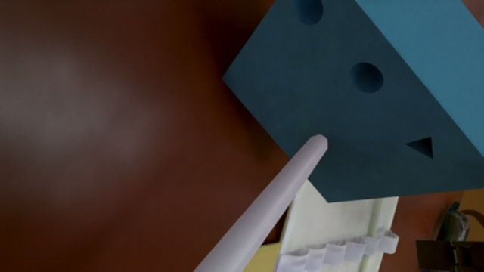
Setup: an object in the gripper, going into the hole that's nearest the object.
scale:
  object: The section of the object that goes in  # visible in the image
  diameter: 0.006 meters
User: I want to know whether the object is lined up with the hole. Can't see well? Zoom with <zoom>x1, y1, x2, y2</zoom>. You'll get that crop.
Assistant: <zoom>150, 10, 390, 250</zoom>
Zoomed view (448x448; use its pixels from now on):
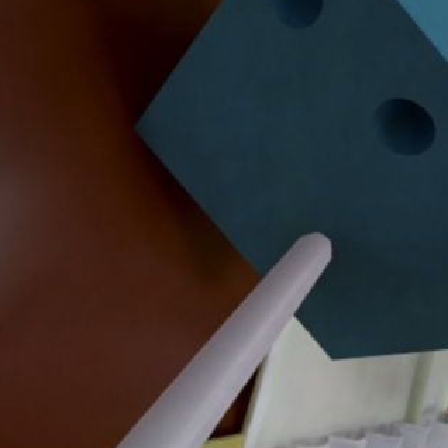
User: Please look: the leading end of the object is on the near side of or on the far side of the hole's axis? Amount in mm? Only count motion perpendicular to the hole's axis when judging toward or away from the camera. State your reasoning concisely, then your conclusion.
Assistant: Leading end at (321, 240), hole at (402, 127)
Gap along the axis ≈ 21.6 mm
Pushed straight in, it lands at (404, 147)
Its miss has a component of 14.6 px to the far side
Scale that way ≈ 5.93 px/mm
Offset = 14.6 / 5.93 = 2.5 mm
Answer: Far side, 2.5 mm
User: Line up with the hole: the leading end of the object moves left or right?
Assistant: Left
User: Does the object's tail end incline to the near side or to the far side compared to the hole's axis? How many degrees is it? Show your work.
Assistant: Leading end at (321, 240)
30 mm back along its center line: (165, 440)
If it were straight, that would be at (155, 425)
The difference has a component of 5.7 px to the far side
At about 2.14 px/mm, that's 5.7 / 2.14 = 2.7 mm
Its tail end leans asin(2.7 / 30) = 5° that way, so its leading end points to the near side
Answer: Far side, 5°
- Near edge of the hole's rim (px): (421, 106)
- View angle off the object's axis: 58°
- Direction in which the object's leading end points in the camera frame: [0.63, -0.67, 0.38]
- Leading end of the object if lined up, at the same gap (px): (316, 220)
